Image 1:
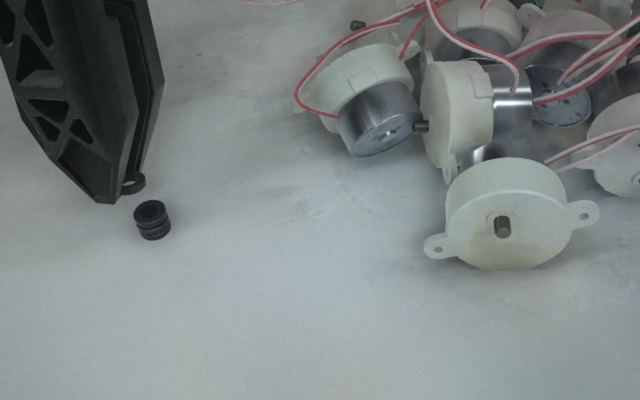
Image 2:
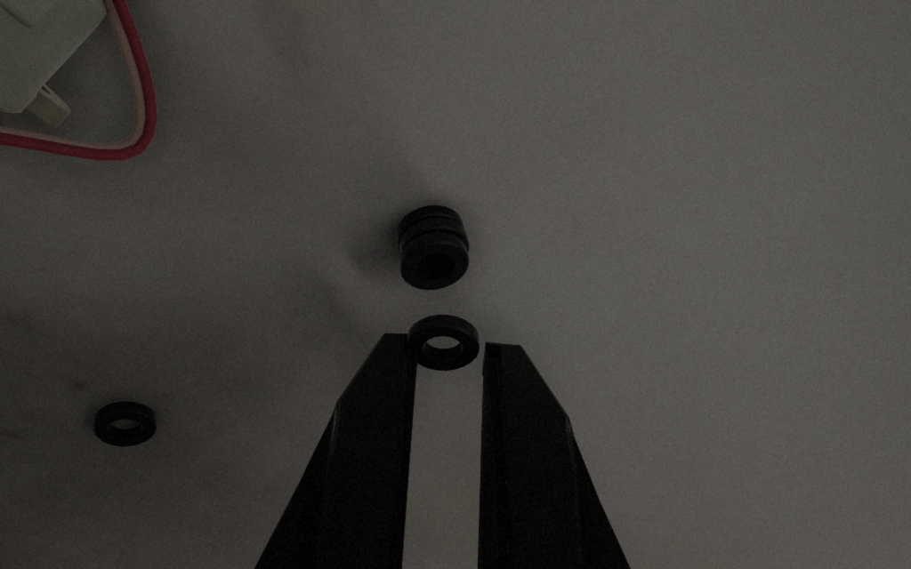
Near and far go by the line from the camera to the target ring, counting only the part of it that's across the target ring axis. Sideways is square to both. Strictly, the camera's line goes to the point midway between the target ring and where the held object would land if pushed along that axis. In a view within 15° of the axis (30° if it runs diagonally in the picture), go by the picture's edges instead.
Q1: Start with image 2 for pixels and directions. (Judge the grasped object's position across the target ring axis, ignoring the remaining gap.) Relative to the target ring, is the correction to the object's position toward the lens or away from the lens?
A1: Toward the lens
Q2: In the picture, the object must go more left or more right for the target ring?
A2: More right
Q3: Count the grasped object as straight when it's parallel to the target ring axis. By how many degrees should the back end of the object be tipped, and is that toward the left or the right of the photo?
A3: 11°, toward the right.
